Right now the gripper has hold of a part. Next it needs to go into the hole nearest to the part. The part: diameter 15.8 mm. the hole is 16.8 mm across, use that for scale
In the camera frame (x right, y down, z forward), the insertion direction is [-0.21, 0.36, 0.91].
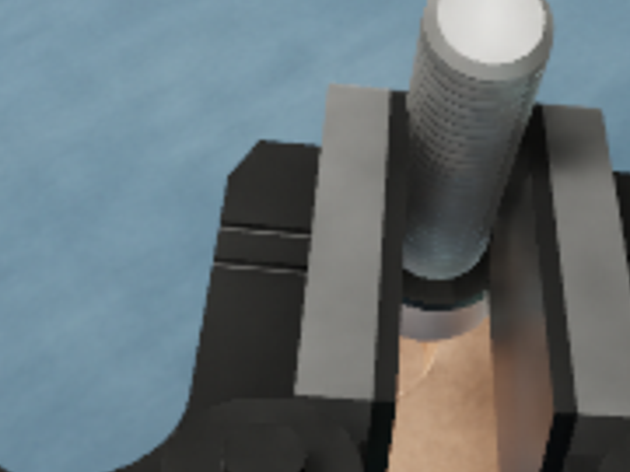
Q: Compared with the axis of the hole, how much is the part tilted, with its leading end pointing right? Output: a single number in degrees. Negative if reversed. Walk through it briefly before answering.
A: Leading end at (426, 270)
30 mm back along its center line: (460, 137)
If it were straight, that would be at (480, 142)
The difference has a component of 20.3 px left
At about 12.04 px/mm, that's 20.3 / 12.04 = 1.7 mm
Its rear end leans asin(1.7 / 30) = 3° that way, so its leading end points right
Answer: 3
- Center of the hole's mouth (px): (364, 330)
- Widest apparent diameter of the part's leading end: 158 px
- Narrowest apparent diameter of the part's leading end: 145 px
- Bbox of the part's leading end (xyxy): [347, 198, 504, 344]
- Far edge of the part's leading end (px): (451, 203)
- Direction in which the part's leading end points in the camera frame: [-0.16, 0.38, 0.91]
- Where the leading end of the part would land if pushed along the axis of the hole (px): (398, 336)
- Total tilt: 3 deg
